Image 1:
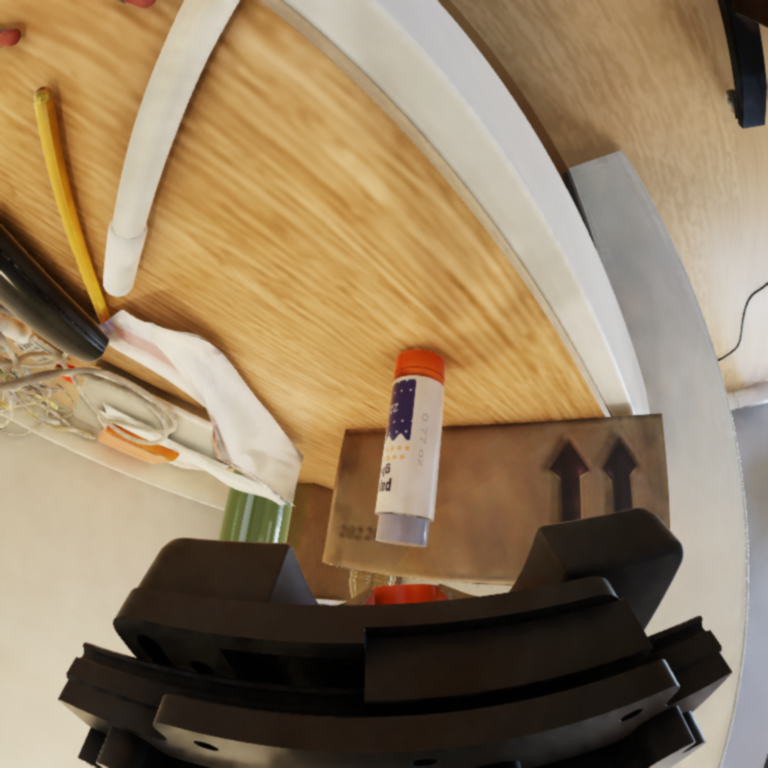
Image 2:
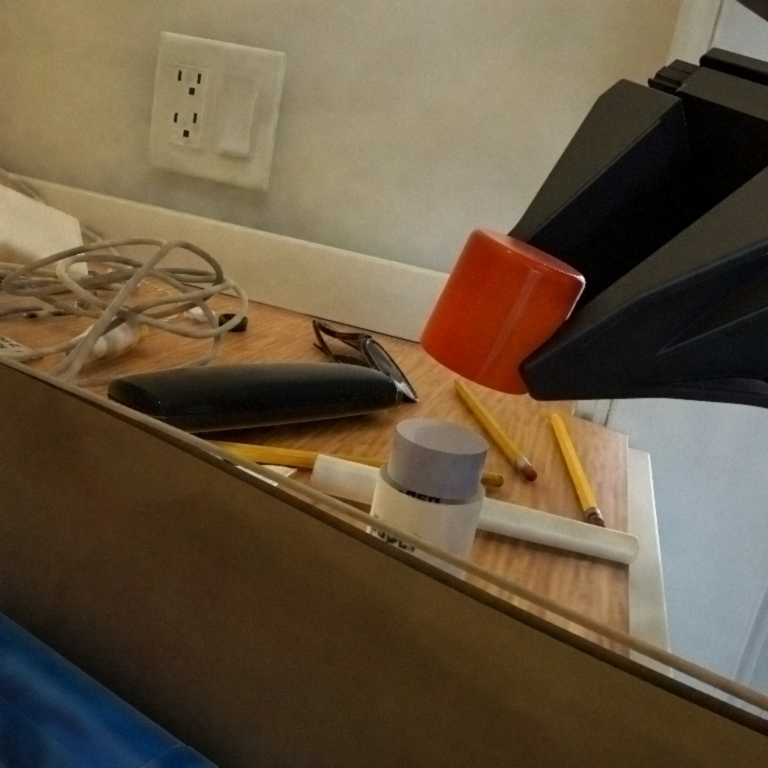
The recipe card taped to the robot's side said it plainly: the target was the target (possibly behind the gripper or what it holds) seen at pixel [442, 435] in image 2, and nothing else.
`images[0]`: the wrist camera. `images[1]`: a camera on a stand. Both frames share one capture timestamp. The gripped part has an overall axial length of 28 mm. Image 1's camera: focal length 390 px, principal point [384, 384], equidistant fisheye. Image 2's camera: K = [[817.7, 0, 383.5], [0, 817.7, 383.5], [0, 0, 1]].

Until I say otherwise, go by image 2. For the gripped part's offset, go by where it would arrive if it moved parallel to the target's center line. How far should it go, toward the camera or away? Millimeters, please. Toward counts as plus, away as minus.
-3 mm
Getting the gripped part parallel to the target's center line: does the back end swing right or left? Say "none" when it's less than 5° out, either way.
left
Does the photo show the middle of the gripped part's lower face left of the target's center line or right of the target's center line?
right
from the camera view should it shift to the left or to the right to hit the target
to the left
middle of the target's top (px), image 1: [400, 543]
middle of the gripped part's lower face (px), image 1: [404, 587]
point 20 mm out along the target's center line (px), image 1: [394, 589]
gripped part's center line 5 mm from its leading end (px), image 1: [405, 599]
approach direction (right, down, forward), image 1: [0.15, -0.88, 0.45]
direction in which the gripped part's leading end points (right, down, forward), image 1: [-0.02, -0.81, 0.58]
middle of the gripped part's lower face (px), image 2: [474, 364]
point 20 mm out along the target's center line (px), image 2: [460, 353]
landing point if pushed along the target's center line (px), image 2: [456, 442]
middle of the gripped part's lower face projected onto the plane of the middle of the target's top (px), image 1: [411, 544]
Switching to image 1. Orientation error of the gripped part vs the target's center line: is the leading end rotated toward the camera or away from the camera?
away
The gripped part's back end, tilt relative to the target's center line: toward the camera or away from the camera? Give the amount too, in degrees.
8° toward
